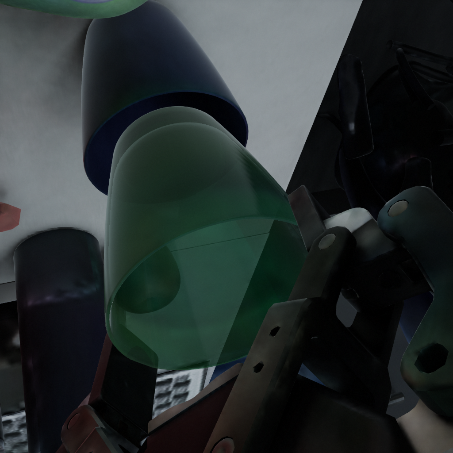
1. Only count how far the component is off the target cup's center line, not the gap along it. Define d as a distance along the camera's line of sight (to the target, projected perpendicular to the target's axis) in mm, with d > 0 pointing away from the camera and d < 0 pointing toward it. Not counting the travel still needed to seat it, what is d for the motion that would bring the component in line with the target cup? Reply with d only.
12.2
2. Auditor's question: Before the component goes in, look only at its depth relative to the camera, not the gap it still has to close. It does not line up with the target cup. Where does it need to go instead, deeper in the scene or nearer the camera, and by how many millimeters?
Deeper in the scene, 12.2 mm
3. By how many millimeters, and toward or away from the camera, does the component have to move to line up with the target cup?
12.2 mm away from the camera.
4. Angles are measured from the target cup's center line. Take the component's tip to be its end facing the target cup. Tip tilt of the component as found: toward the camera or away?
As found, the tip is tilted 14° away from the camera.
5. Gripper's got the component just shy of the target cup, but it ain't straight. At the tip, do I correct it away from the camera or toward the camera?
Toward
